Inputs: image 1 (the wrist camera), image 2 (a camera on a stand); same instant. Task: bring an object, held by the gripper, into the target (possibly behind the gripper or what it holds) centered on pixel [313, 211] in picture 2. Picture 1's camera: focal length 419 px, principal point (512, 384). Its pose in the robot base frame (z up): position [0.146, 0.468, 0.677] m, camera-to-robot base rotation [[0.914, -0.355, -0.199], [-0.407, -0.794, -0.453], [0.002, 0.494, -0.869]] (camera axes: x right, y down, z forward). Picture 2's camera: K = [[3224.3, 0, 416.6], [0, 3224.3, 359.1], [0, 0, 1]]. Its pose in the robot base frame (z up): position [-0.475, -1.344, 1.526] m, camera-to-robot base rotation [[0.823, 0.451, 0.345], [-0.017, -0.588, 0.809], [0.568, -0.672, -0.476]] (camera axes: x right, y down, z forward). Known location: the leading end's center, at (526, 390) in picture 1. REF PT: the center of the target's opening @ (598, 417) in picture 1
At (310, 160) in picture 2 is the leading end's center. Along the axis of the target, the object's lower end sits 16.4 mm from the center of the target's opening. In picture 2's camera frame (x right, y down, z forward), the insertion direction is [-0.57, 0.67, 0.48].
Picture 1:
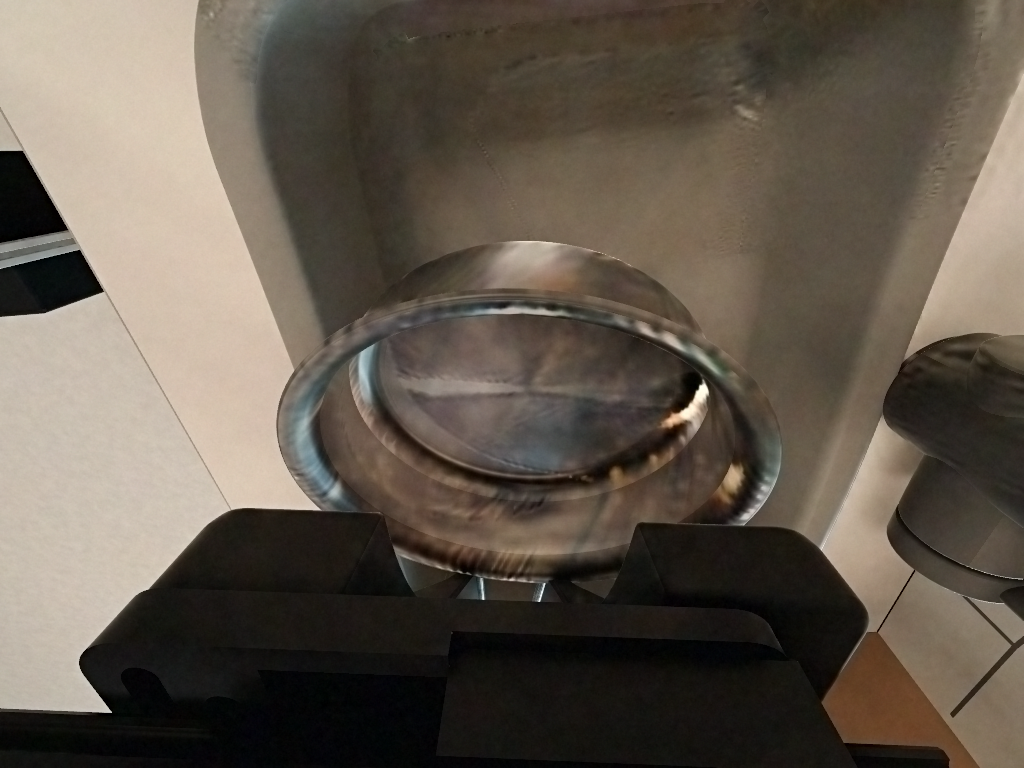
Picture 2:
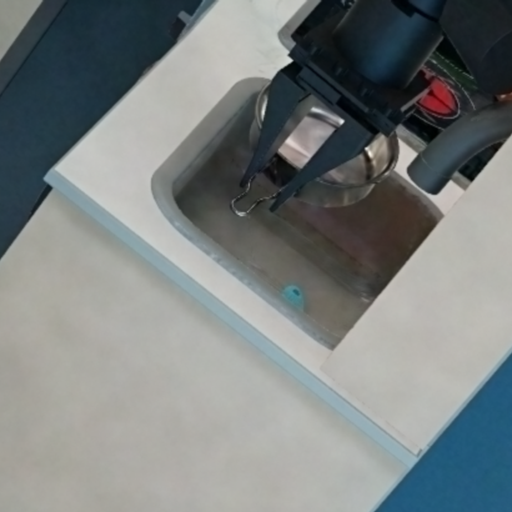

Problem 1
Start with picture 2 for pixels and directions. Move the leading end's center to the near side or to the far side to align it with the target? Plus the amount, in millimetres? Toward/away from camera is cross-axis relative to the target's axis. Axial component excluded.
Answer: near side, 21 mm

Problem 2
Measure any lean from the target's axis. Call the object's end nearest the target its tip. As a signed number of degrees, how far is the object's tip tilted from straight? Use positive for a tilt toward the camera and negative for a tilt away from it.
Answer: -14.8°

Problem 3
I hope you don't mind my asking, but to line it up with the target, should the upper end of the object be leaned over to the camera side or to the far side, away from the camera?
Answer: Far side

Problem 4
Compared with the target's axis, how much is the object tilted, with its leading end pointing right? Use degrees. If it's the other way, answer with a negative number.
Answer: 6.4

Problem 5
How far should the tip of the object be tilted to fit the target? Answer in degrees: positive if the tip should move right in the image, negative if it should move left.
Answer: -6.4°

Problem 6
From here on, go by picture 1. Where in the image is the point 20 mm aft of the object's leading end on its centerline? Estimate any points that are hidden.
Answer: (520, 453)

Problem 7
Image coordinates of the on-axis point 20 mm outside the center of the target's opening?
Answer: (611, 457)

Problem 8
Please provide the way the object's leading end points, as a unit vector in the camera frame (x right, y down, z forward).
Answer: [0.09, -0.70, 0.71]

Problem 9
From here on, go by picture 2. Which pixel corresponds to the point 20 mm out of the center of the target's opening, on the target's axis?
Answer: (331, 189)

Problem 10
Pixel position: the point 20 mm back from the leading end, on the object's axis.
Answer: (321, 139)

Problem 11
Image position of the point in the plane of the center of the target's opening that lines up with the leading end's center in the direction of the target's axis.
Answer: (296, 177)

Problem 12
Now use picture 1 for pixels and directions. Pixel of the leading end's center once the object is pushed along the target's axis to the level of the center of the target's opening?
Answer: (524, 362)

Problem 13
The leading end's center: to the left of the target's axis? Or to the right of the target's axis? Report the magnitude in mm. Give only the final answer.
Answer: left, 19 mm
